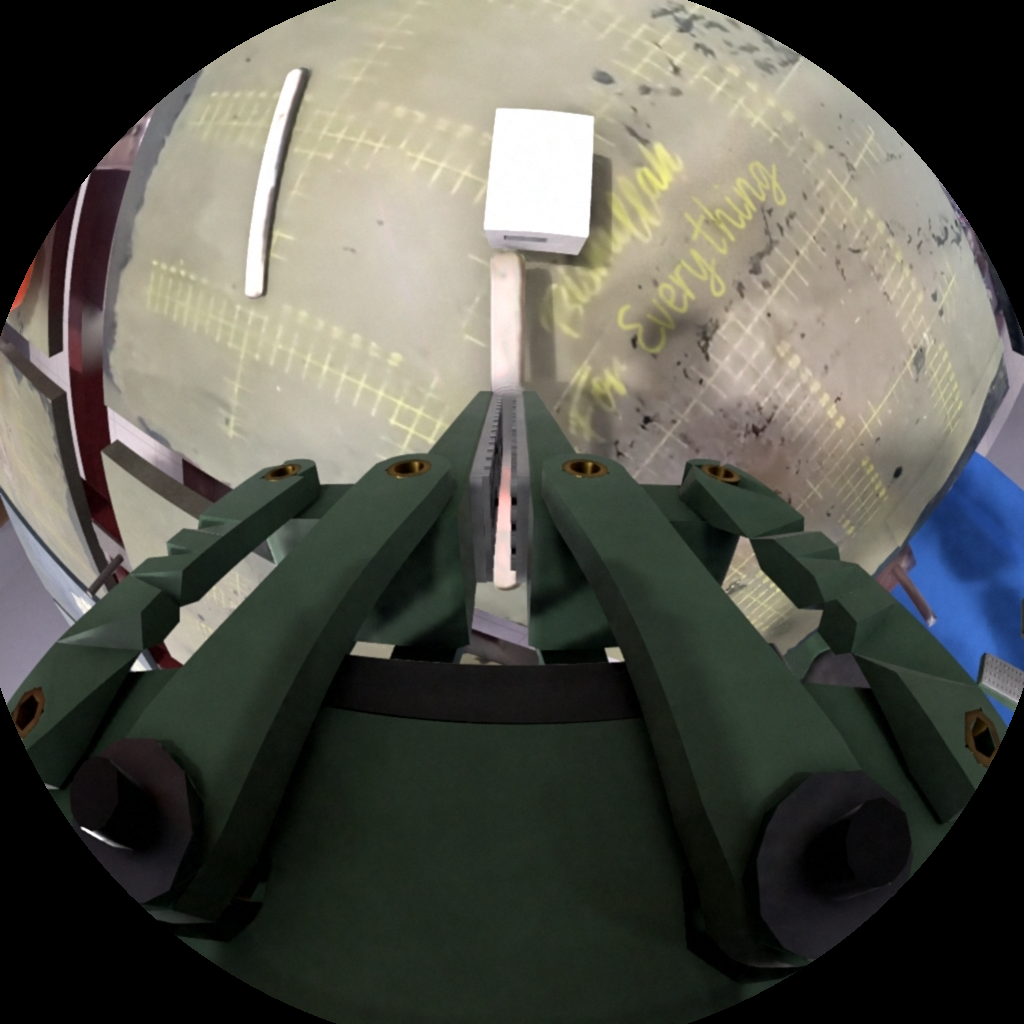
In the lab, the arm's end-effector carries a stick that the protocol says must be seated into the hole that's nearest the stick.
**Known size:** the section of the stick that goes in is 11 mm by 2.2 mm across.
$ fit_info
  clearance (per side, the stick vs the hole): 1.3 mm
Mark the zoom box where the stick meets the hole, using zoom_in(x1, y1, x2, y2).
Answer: zoom_in(420, 210, 590, 380)
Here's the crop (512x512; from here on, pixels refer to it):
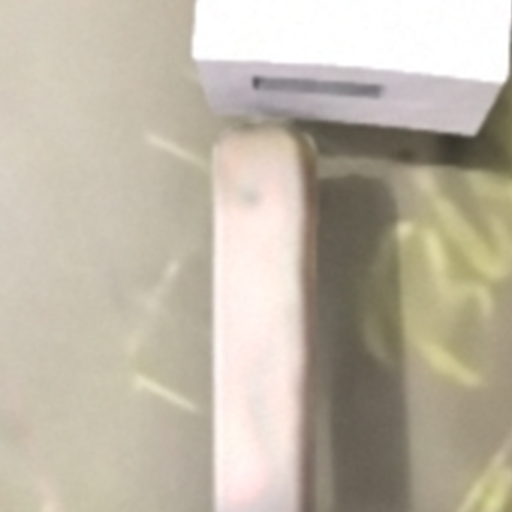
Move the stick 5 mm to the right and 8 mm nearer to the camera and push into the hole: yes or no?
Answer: No. Tilt the stick's rear end 4° to the left, pivoting on its leading end. Turn it 10° anticlockwise, as seen from its rear end. Then make that move, and slide it straight in.
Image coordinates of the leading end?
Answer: [265, 123]
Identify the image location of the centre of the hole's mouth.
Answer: [319, 87]
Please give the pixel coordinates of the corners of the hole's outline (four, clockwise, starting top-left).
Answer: [250, 76], [388, 85], [385, 99], [252, 90]
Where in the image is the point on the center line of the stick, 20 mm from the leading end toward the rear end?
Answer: [264, 295]
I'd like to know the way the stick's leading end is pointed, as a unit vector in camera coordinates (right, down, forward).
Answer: [0.00, -0.92, -0.40]
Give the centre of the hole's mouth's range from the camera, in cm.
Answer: 12.3 cm
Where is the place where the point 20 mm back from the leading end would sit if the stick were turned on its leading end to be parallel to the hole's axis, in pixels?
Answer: [252, 294]
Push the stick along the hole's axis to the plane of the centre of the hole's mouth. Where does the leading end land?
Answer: [267, 105]
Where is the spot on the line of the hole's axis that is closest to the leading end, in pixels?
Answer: [317, 106]
